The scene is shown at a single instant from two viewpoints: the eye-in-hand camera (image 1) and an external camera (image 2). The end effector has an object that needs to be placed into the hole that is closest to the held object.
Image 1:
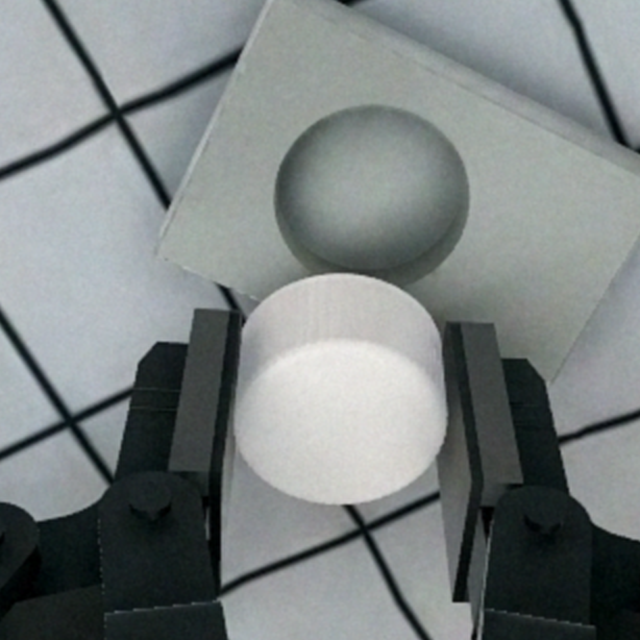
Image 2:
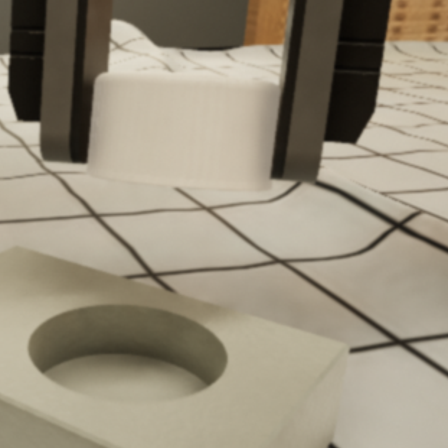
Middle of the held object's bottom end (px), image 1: (340, 357)
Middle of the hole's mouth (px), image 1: (372, 201)
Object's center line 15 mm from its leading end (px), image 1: (340, 421)
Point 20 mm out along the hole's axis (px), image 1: (378, 243)
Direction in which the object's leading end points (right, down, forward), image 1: [-0.05, -0.58, 0.81]
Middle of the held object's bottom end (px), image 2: (177, 181)
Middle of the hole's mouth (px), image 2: (126, 347)
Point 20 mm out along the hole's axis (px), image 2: (132, 232)
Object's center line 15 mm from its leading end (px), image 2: (185, 91)
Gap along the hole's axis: 24 mm
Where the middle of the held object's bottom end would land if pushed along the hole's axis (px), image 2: (167, 305)
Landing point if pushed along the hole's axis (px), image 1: (337, 298)

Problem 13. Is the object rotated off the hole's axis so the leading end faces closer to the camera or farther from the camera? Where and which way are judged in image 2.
Closer

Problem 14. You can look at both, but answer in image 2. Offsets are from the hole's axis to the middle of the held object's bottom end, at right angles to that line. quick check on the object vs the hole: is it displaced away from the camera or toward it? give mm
away from the camera, 17 mm

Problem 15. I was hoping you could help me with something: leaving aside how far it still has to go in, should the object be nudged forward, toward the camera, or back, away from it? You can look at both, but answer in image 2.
forward

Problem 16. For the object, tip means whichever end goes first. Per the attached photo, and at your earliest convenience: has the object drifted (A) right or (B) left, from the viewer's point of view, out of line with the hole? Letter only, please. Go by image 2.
A

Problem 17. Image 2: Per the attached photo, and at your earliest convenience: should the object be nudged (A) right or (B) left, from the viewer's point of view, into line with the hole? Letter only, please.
B

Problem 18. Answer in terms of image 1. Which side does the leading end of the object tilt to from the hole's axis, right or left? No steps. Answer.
Right

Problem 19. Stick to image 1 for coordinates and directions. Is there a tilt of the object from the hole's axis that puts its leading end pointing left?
No
